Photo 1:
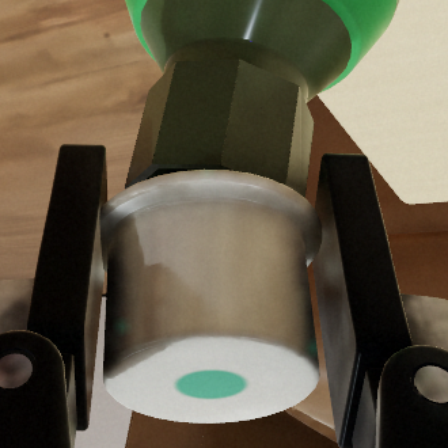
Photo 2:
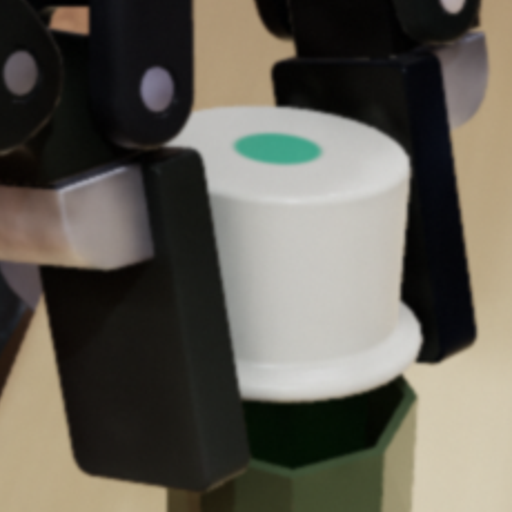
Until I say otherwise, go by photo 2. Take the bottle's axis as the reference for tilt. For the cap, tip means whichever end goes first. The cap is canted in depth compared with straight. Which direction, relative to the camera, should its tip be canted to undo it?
Away from the camera
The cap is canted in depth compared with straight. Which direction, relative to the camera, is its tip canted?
Toward the camera
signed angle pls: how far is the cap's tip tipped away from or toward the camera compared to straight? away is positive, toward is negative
-14°
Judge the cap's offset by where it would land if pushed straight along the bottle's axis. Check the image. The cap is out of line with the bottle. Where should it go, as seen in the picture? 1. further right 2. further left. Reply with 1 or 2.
1
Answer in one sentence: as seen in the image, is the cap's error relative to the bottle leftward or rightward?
Its error is leftward.
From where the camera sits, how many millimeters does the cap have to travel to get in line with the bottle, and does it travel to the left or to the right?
3.1 mm, to the right
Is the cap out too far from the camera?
Yes
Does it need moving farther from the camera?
No.
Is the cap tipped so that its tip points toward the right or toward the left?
Its tip points toward the left.
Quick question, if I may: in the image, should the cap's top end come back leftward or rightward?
It should come back 3° leftward.
